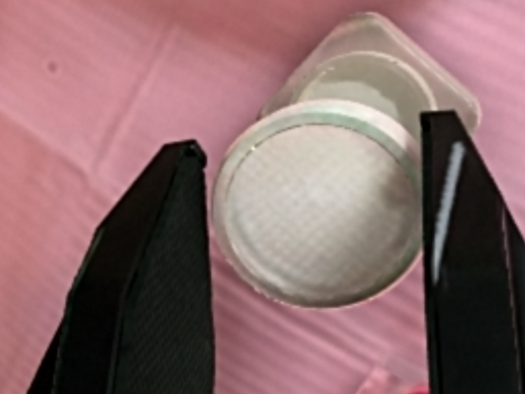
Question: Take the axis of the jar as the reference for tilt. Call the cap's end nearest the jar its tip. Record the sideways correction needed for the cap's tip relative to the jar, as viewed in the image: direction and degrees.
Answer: Right, 5°
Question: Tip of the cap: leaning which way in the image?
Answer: Left
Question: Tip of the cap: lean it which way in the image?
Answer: Right
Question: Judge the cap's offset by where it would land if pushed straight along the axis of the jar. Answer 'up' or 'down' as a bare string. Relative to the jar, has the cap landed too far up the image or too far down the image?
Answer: down
